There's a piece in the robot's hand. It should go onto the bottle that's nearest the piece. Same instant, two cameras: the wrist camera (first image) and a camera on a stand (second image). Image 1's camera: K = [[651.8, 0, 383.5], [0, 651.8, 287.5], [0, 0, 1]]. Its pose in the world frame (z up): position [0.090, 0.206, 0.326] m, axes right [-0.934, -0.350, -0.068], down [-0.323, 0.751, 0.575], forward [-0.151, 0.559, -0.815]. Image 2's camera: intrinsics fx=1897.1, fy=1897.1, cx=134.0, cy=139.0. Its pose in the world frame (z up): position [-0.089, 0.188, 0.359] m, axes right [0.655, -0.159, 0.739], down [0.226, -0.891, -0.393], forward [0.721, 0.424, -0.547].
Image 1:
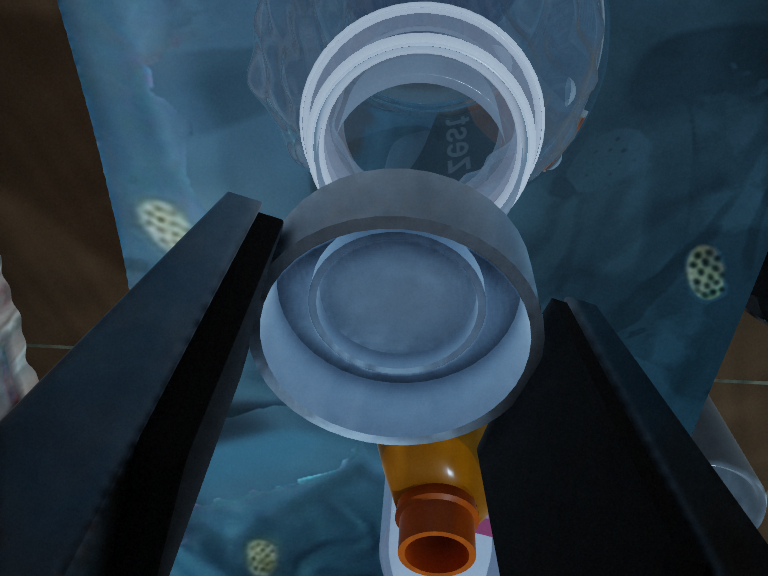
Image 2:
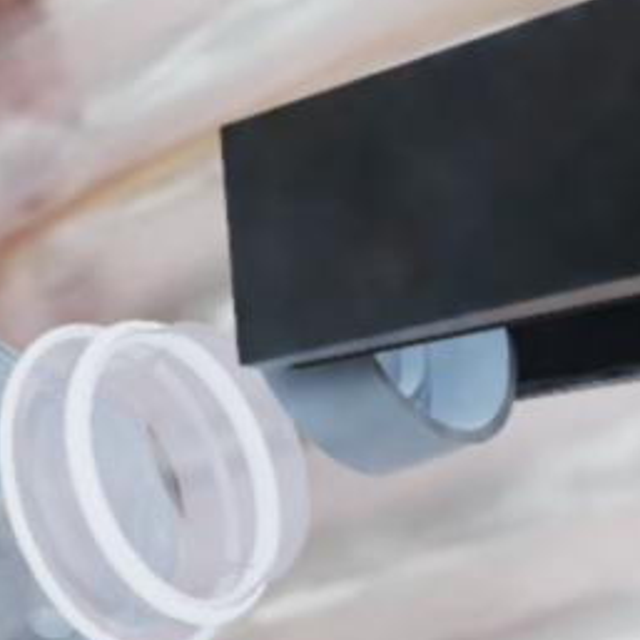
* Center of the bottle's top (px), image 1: (418, 171)
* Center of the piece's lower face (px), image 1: (398, 285)
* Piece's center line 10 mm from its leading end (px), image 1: (394, 334)
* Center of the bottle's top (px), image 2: (225, 449)
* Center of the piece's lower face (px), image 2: (330, 324)
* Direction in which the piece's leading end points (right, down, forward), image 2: [-0.73, 0.40, 0.55]
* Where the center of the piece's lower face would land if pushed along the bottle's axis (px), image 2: (206, 377)
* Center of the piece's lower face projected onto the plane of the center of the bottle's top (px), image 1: (403, 219)
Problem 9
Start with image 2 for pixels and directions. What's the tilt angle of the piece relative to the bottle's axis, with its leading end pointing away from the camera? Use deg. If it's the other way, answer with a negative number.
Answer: 1
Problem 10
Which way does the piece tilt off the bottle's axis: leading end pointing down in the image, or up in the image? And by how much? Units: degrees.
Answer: 0°
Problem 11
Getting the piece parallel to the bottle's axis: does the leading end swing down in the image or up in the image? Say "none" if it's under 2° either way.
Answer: none
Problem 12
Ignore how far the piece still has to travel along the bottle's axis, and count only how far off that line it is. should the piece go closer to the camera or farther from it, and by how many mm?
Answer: closer to the camera, 1.9 mm
